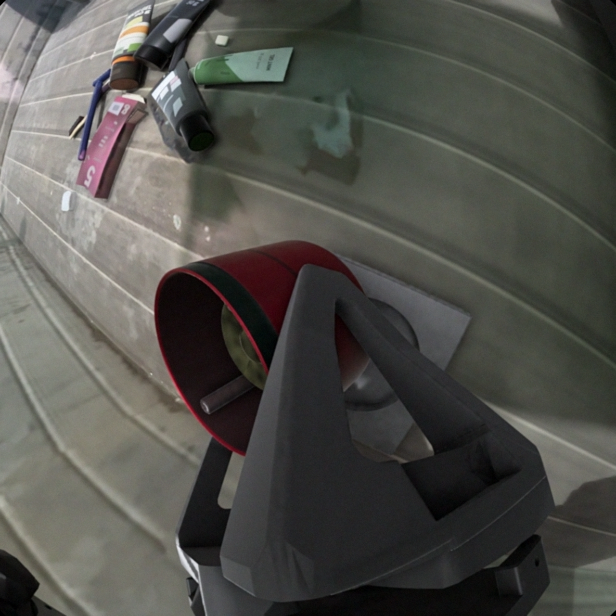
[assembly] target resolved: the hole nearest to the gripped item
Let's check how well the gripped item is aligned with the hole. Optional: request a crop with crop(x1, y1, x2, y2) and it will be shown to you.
crop(140, 150, 480, 490)
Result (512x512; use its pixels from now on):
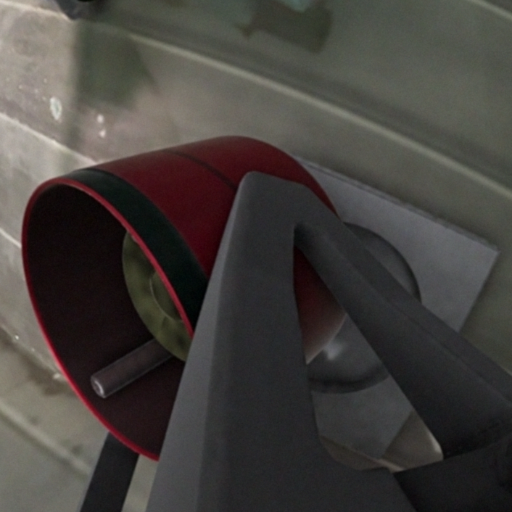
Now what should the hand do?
Tilt the gripped item's back end 19 deg to the right and 10 deg toward the top of the picture, pivoting on its leading end. Move the gripped item 17.3 mm to the right and 28.6 mm toward the bottom of the picture. Then guide it straight in.
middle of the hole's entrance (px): [329, 312]
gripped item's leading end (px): [246, 254]
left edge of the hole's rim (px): [242, 303]
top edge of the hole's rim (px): [332, 220]
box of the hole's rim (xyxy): [242, 221, 421, 393]
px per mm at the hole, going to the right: 2.7
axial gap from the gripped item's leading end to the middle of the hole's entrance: 40.8 mm
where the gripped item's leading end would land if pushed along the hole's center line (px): [285, 232]
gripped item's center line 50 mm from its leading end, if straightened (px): [150, 307]
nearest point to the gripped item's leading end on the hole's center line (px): [304, 357]
